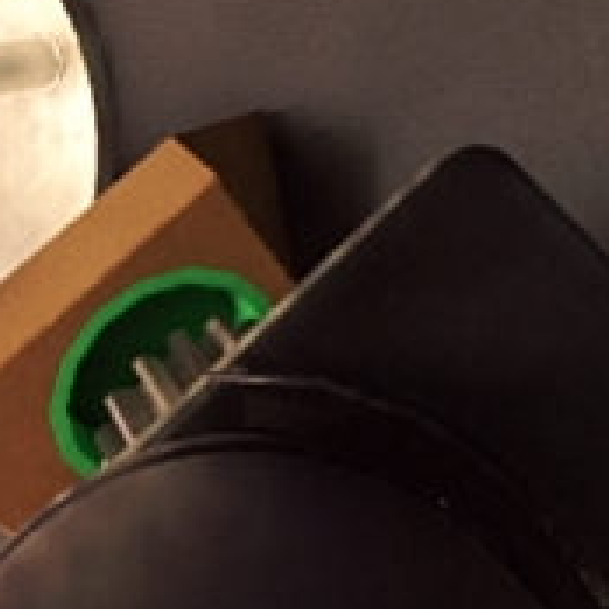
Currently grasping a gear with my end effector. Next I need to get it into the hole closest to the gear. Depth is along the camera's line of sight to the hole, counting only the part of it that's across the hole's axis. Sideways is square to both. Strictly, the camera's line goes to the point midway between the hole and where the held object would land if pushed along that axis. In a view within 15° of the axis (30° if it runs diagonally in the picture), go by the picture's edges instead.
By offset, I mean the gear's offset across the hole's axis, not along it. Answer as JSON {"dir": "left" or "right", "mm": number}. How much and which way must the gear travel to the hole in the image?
{"dir": "left", "mm": 1.4}
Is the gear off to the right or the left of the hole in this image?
The right
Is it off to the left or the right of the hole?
right
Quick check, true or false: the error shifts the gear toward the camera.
False
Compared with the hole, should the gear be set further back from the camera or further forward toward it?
Further forward
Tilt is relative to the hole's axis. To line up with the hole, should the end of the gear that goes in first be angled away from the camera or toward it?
away
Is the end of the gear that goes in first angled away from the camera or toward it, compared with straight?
toward
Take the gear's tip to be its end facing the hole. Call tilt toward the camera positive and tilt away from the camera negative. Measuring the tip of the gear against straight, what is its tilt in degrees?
+8°
